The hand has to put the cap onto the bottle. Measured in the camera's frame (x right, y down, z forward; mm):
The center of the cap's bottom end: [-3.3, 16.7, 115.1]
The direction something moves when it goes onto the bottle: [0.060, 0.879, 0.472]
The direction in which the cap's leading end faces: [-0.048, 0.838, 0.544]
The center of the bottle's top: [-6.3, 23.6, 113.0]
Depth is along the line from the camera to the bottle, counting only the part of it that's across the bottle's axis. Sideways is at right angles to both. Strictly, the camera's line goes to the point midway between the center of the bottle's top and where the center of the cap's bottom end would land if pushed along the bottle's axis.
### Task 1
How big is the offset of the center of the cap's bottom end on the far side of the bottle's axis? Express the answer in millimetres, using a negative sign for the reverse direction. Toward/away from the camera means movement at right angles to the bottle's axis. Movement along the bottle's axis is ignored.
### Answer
4.7

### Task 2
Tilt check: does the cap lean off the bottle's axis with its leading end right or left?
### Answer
left

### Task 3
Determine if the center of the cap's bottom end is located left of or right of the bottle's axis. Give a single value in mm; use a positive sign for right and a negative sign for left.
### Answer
3.7

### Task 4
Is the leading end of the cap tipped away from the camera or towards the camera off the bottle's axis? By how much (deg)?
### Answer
away, 5°
